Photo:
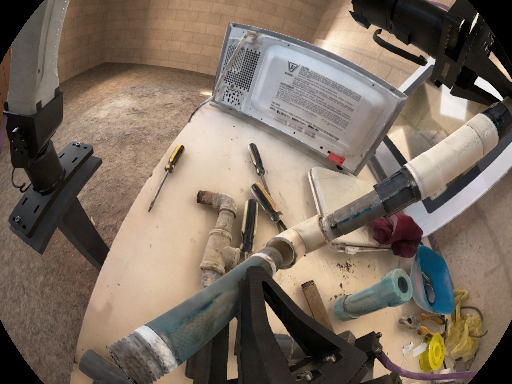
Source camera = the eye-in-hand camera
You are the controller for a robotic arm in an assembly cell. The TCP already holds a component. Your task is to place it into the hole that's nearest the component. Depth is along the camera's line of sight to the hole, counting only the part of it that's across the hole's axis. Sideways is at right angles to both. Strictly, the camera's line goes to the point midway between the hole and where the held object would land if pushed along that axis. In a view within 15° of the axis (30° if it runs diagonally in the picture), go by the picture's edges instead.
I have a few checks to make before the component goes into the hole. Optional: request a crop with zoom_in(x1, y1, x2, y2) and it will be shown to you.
zoom_in(190, 210, 310, 330)
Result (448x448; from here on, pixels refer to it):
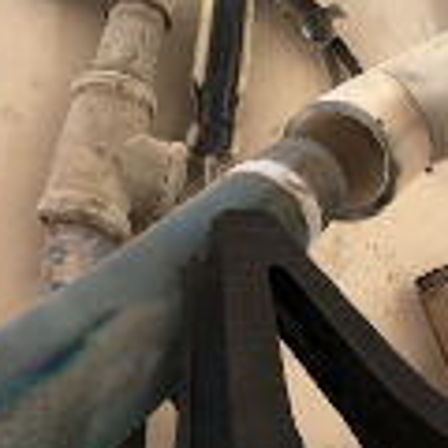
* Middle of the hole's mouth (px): (337, 162)
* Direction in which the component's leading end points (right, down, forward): [0.47, -0.09, 0.88]
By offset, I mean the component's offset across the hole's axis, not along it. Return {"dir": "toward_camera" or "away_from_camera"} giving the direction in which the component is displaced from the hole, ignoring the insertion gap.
{"dir": "away_from_camera"}
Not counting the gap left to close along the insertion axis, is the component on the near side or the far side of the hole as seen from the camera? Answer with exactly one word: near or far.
far
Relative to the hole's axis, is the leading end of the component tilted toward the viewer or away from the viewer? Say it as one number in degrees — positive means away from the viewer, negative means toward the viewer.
1
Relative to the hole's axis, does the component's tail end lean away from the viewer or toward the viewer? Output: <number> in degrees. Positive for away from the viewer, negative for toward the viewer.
-1
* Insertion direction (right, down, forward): [0.53, -0.05, 0.85]
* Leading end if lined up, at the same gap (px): (326, 170)
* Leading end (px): (301, 182)
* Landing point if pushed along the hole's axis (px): (312, 174)
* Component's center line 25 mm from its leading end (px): (241, 236)
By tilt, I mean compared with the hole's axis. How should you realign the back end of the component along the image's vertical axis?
Tilt it up
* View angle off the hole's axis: 32 degrees
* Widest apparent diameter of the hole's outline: 102 px
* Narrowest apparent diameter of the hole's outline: 87 px
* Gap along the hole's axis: 5.1 mm
